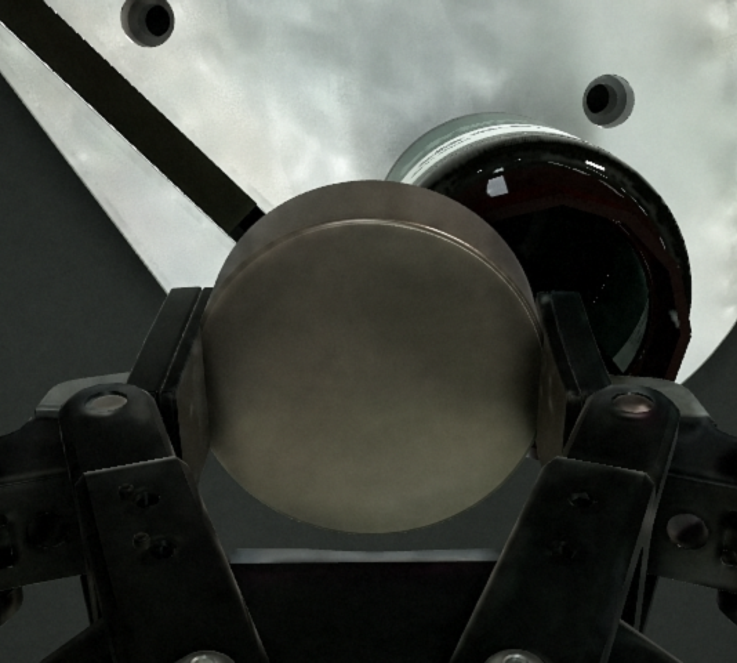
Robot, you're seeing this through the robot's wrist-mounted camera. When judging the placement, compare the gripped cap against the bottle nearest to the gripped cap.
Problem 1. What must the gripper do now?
Tilt the gripped cap's back end 12° toward the top of the picture, pivoting on its leading end. Move the gripped cap 31.9 mm to the right and 1.8 mm toward the bottom of the picture. Then guide it straight on.
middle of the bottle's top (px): (554,331)
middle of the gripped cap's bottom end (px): (372,336)
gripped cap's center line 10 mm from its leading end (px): (371,364)
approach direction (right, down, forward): [-0.03, -0.24, 0.97]
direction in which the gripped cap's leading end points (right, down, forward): [0.00, -0.43, 0.90]
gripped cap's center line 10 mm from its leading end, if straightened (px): (372,352)
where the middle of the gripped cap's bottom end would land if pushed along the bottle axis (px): (372,323)
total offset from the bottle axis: 31.9 mm
